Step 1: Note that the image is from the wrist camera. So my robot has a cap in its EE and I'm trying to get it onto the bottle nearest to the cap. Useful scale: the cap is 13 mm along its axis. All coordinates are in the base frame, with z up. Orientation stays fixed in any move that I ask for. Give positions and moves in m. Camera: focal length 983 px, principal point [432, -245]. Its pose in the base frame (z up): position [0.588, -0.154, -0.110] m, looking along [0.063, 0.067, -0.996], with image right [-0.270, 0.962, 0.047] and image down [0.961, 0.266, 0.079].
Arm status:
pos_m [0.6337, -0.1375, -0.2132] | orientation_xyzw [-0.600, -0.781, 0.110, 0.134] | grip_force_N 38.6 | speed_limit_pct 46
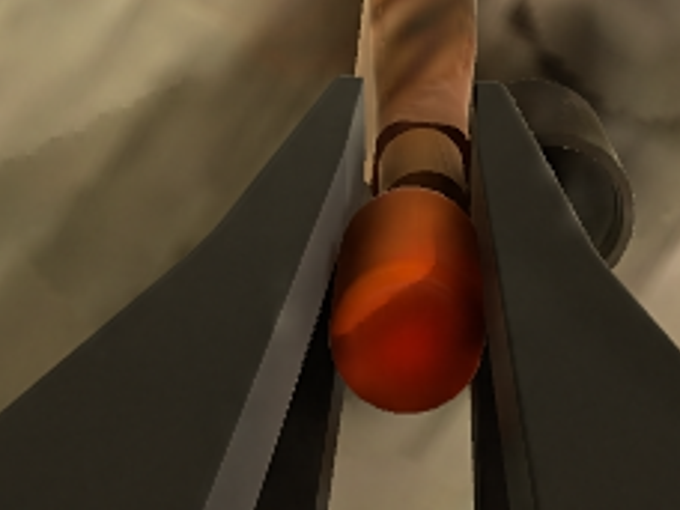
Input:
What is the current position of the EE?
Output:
[0.6337, -0.1375, -0.2132]
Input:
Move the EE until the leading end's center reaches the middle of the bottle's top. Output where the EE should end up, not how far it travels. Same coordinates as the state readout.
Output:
[0.6364, -0.1351, -0.2247]
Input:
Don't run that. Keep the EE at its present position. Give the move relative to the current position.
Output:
[0.0000, 0.0000, 0.0000]
